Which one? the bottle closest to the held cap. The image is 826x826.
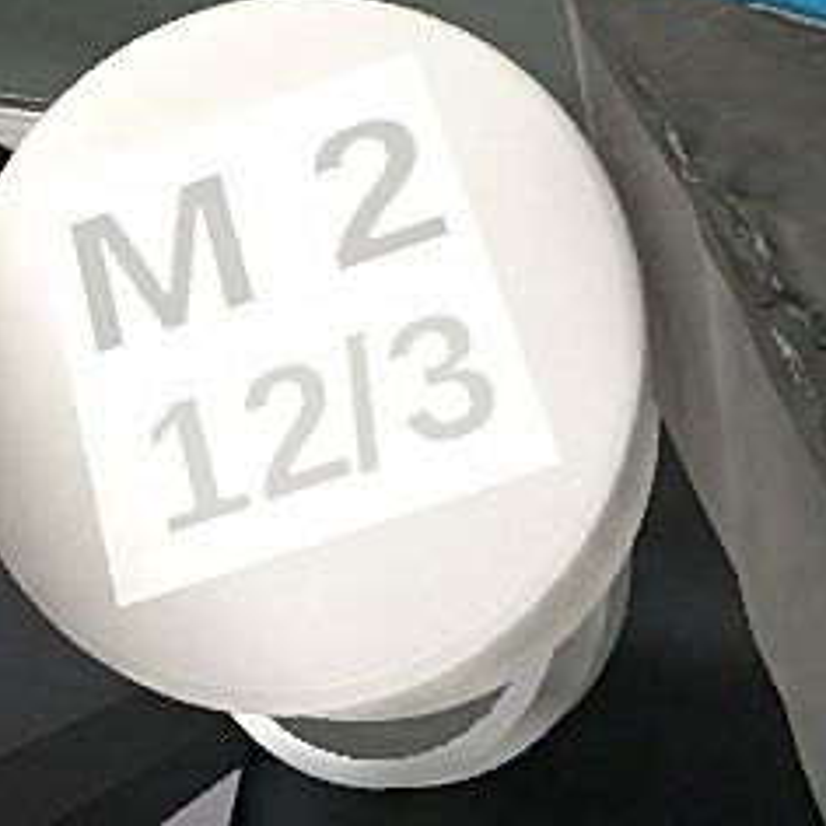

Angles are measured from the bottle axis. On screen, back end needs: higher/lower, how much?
Lower, 7°
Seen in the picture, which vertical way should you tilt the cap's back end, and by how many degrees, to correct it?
Down, 7°
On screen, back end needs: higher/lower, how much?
Lower, 7°
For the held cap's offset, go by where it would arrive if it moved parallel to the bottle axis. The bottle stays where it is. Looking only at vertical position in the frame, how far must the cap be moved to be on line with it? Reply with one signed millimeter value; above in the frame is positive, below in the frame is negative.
-14 mm
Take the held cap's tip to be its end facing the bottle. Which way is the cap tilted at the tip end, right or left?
Right
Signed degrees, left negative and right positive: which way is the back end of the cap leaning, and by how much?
-2°
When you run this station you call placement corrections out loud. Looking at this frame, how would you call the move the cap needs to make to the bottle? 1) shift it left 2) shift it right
1
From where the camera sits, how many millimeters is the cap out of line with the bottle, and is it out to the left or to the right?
4 mm, to the right
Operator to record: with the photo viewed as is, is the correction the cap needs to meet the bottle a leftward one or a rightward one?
Leftward
